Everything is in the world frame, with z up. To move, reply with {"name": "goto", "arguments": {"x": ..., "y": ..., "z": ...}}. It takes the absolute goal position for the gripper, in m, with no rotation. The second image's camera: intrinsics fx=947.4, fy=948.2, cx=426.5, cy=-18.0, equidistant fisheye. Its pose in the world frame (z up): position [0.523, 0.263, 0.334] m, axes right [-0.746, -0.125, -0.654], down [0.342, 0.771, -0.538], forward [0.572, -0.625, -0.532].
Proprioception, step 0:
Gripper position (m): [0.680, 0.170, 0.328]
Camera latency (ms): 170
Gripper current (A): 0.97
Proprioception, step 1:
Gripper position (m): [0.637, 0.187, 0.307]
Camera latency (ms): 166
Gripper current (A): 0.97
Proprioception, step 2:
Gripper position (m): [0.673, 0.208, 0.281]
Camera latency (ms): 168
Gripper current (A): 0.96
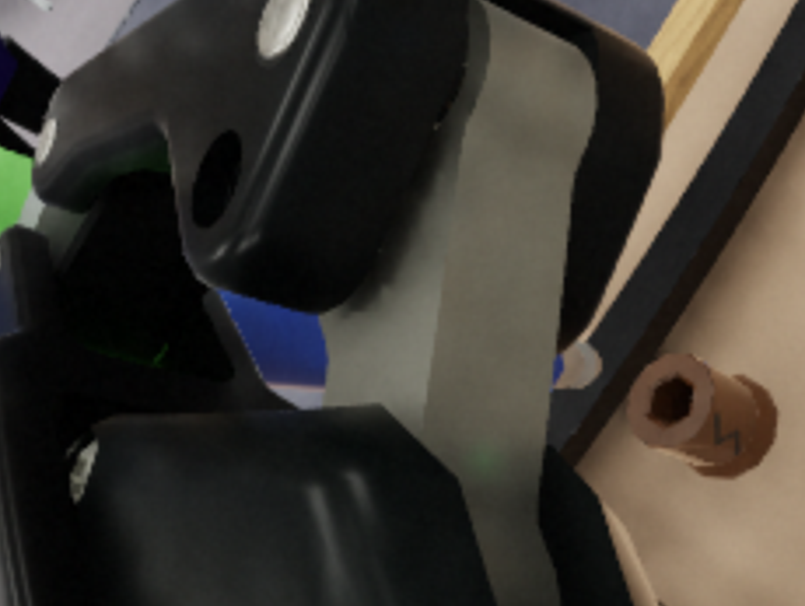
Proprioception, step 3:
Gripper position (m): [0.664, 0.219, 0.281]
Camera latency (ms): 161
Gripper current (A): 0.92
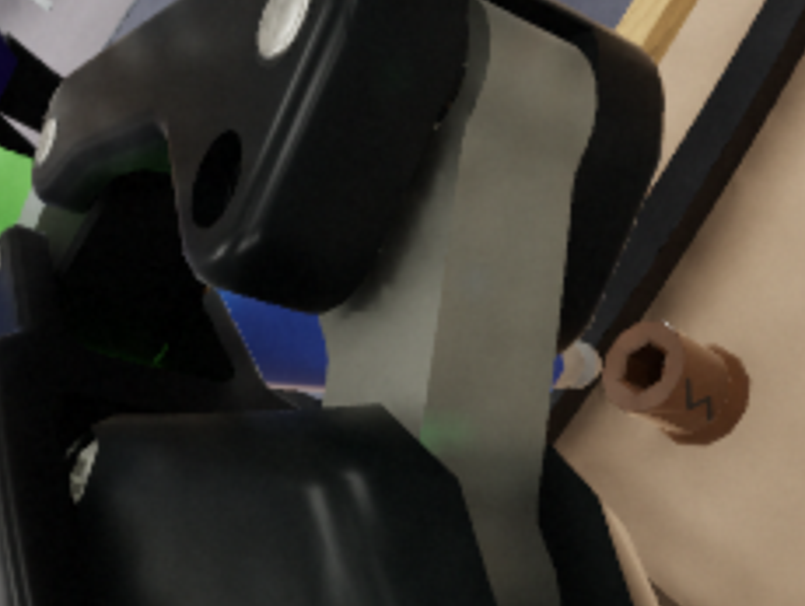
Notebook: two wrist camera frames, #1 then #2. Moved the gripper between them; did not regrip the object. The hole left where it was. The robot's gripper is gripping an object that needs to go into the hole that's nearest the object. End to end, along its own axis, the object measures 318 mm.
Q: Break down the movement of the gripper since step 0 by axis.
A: [-0.016, 0.049, -0.047]
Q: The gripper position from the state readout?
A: [0.664, 0.219, 0.281]
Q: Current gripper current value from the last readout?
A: 0.92 A
